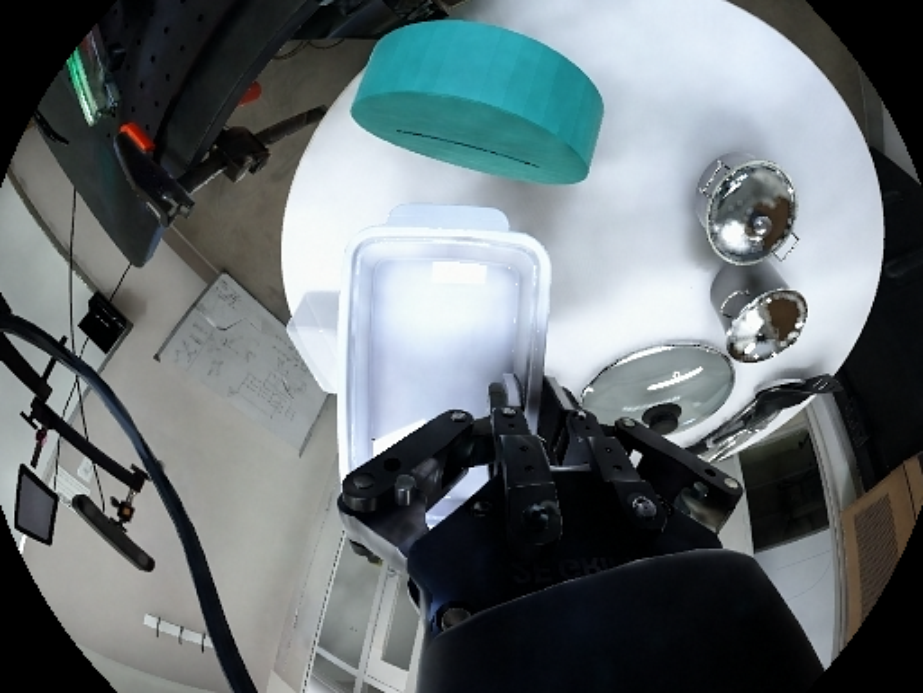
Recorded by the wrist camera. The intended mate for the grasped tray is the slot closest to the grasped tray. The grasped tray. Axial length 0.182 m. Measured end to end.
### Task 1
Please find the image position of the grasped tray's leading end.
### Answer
(448, 204)
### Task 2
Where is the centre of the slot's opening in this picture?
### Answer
(468, 145)
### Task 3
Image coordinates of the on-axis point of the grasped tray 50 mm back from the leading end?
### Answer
(441, 308)
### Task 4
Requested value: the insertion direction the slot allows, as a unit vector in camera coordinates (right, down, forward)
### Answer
[0.27, -0.91, -0.31]
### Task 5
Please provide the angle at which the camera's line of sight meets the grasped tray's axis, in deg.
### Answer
72°
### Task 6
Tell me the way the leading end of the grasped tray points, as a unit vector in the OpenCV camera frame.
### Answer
[0.07, -0.99, -0.10]
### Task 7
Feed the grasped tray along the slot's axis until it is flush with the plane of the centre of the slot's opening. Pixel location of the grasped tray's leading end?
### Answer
(467, 140)
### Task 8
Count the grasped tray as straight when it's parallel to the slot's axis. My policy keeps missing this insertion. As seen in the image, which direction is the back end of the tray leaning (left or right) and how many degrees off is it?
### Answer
Right, 11 degrees
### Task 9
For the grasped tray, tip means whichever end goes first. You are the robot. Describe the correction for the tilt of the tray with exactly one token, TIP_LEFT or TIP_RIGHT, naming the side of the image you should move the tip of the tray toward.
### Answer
TIP_RIGHT
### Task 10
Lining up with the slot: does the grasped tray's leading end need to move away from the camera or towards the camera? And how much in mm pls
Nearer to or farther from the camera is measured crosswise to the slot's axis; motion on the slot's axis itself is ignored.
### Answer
Unclear from this view: probably between 4 mm towards and 12 mm away. A closer look or another angle would help.
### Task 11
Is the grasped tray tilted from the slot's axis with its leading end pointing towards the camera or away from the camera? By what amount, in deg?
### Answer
Away, 14°
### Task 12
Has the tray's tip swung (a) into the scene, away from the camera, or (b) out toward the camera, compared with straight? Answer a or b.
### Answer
a
